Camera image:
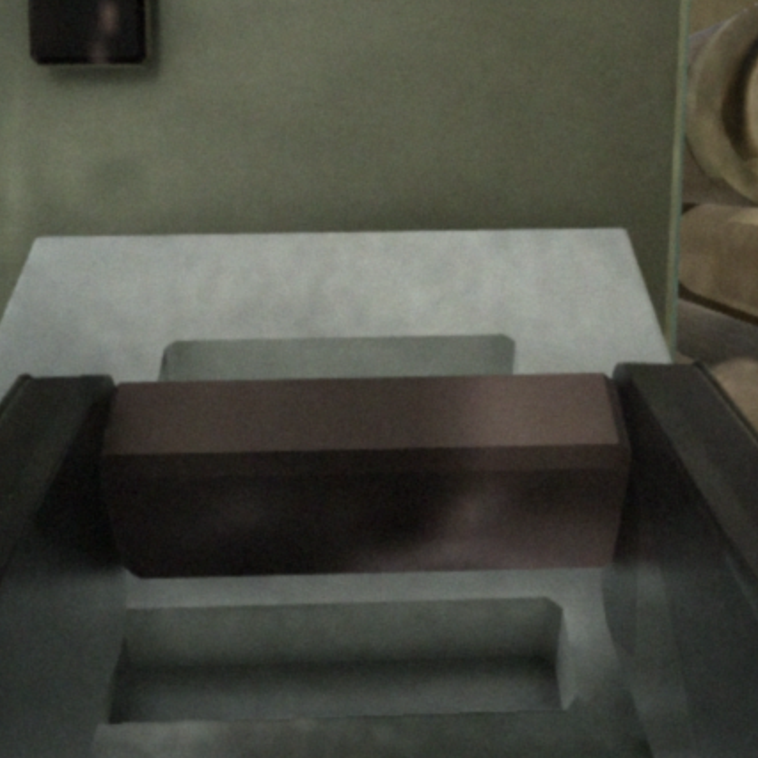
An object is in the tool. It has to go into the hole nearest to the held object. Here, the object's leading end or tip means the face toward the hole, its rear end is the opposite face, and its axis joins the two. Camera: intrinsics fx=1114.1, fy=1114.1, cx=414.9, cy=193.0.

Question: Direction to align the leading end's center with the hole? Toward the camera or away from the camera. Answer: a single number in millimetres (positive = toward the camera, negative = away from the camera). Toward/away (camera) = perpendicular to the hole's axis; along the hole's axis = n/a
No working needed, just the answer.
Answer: +1.5

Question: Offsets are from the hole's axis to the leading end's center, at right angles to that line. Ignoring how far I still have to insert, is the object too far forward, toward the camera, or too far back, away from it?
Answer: It's too far back.

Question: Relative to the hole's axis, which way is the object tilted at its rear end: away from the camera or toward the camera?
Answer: Toward

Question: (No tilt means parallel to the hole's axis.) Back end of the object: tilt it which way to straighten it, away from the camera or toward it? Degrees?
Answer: Away from the camera, 5°

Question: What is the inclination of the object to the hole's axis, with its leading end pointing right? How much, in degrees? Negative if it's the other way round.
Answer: +1

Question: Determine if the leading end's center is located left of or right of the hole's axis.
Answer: Right

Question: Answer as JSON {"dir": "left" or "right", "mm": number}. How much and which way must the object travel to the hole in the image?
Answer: {"dir": "left", "mm": 3.5}

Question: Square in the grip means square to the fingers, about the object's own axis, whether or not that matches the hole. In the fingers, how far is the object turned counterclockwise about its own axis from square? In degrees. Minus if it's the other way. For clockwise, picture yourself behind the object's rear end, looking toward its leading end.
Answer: 0

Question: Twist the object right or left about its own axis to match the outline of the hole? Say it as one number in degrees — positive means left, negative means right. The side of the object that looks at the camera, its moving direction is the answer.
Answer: 0

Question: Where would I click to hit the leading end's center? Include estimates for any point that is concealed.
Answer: (372, 532)

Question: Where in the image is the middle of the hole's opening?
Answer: (334, 657)

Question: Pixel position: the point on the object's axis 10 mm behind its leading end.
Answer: (370, 450)

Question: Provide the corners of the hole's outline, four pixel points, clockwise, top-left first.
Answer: (106, 609), (561, 596), (581, 708), (80, 725)

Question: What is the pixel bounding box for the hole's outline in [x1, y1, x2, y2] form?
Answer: [80, 596, 581, 725]

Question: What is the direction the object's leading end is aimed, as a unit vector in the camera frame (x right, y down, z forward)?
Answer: [-0.01, 0.79, 0.62]

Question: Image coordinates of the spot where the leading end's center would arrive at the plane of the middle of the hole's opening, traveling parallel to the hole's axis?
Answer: (374, 638)

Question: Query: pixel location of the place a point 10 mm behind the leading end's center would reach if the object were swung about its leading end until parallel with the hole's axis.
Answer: (371, 441)
